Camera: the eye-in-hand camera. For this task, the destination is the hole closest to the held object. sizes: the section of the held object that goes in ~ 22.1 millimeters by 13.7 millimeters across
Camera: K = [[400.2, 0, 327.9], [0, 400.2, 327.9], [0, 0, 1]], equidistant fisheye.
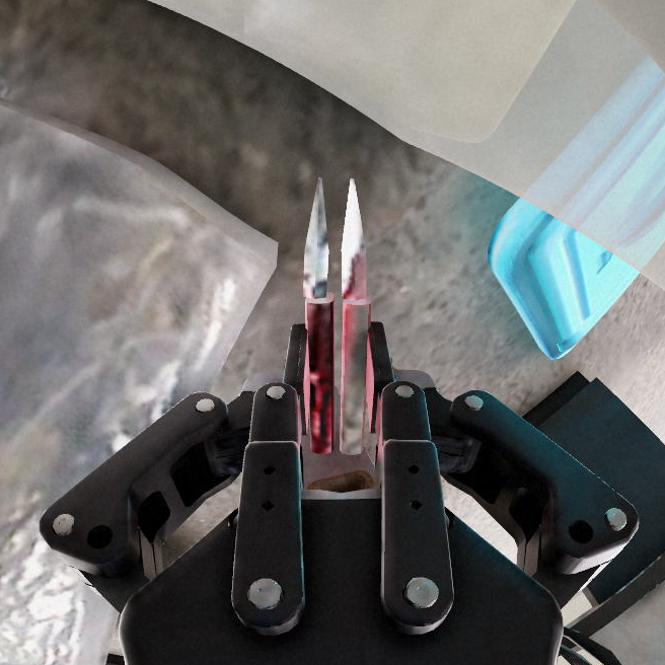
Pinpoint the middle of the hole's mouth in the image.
[342, 492]
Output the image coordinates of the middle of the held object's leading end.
[337, 444]
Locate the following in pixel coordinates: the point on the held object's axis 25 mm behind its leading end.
[337, 393]
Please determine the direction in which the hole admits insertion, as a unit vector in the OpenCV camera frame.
[0.01, 0.83, 0.55]
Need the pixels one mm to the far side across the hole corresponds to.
1.9
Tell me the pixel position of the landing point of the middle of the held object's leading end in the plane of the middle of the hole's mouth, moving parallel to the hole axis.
[336, 466]
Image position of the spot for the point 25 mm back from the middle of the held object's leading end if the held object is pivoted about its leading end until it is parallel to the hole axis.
[337, 402]
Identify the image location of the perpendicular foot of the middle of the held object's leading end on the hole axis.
[343, 471]
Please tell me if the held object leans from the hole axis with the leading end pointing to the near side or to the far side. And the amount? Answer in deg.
near side, 12°
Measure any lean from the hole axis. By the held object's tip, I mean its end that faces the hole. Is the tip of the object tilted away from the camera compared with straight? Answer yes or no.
no
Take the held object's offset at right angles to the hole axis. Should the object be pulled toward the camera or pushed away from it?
pulled
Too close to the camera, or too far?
Too far.
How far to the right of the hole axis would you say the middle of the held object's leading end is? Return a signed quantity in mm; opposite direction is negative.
-2.8
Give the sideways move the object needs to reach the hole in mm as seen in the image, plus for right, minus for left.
+2.8 mm
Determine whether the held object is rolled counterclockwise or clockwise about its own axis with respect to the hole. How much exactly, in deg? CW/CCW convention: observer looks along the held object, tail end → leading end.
clockwise, 18°
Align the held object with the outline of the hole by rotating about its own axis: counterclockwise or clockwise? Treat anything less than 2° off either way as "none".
counterclockwise
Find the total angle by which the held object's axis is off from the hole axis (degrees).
12°
